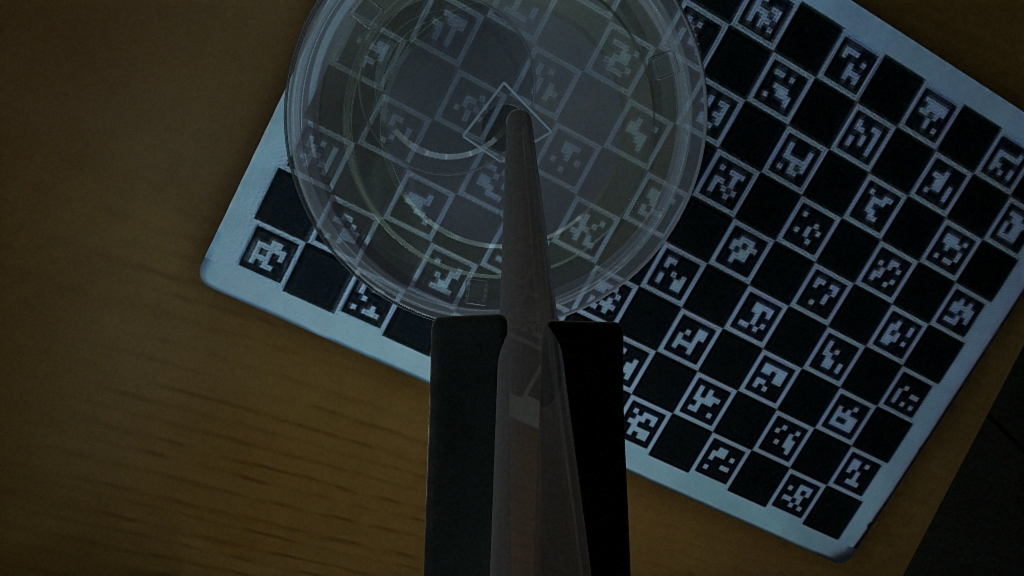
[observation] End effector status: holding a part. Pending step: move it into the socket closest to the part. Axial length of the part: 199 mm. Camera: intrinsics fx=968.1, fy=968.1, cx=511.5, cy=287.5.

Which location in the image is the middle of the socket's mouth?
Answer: (509, 123)
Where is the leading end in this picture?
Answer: (519, 121)
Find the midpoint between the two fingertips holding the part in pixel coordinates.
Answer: (525, 365)
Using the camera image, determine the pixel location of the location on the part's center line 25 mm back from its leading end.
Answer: (520, 139)
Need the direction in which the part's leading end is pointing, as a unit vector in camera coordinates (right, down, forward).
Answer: [0.00, -0.31, 0.95]
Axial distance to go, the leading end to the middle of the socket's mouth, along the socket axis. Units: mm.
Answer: Hard to tell when looking along the axis: about 0 to 15 mm. A side view would help.
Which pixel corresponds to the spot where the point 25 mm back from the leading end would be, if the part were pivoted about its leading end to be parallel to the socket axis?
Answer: (537, 137)
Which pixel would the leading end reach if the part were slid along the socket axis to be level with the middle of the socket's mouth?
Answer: (517, 120)
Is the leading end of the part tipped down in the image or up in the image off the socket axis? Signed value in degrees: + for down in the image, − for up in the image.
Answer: -1.0
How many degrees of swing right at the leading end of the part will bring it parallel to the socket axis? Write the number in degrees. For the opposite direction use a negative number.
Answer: -8.6
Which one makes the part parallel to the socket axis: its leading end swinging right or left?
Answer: left
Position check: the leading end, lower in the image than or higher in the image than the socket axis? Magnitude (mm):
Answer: 0.7 mm higher
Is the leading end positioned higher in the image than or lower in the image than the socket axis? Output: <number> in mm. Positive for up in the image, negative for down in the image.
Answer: 0.7
